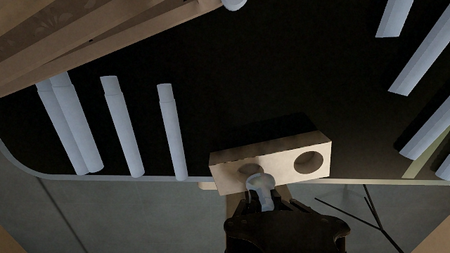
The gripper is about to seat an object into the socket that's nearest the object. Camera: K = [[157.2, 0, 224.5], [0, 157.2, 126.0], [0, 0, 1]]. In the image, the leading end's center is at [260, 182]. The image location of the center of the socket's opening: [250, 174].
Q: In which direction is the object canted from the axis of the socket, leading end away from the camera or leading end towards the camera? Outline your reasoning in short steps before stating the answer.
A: If it were straight, the object would be seen about 47° from end-on
It's seen about 55° from end-on
Its tail end leans 55 - 47 = 8° away from the camera, so its leading end points towards the camera
Answer: Towards
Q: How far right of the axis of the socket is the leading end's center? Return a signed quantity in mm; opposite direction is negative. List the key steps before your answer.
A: Leading end at [260, 182], socket at [250, 174]
Gap along the axis ≈ 16.6 mm
Pushed straight in, it lands at [257, 172]
Its miss has a component of 7.5 px right
Scale that way ≈ 0.76 px/mm
Offset = 7.5 / 0.76 = 9.9 mm
Answer: 9.9
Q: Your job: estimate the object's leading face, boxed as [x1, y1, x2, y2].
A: [245, 172, 274, 190]
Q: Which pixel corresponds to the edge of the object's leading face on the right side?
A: [274, 179]
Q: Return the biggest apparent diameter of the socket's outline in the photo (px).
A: 28
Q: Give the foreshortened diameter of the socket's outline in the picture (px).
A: 21
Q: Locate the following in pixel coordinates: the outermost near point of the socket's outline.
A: [247, 163]
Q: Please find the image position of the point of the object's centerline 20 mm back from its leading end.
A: [263, 197]
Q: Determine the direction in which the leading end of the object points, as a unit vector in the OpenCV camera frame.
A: [-0.02, -0.57, 0.82]
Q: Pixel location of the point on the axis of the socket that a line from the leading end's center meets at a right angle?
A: [252, 183]
